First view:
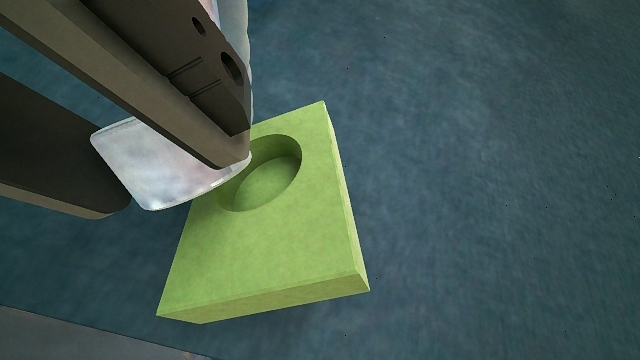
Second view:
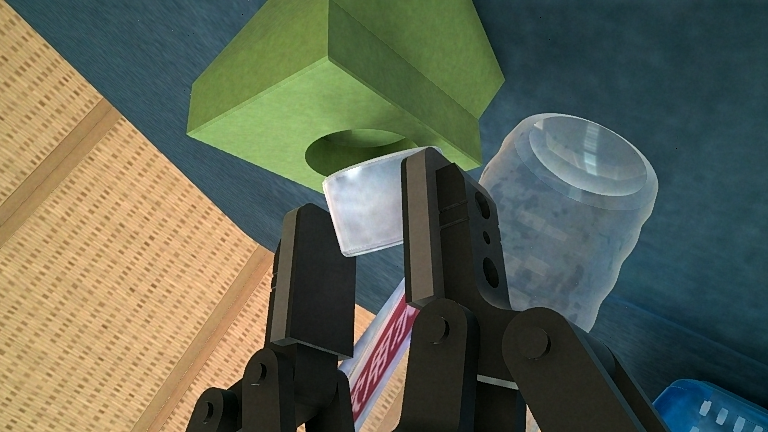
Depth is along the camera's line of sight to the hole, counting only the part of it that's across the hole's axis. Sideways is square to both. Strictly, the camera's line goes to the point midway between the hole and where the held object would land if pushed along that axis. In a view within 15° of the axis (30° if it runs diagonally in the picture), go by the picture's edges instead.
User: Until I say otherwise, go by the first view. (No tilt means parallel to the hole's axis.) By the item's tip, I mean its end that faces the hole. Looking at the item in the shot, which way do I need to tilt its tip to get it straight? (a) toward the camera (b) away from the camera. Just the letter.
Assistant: b
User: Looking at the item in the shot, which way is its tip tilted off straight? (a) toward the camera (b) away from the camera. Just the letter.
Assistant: a
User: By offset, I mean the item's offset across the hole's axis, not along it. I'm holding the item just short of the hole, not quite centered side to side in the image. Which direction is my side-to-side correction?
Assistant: Rightward.
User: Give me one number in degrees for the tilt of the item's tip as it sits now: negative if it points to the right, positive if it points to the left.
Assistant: +15°
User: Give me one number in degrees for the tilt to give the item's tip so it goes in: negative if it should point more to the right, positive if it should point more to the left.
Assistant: -15°
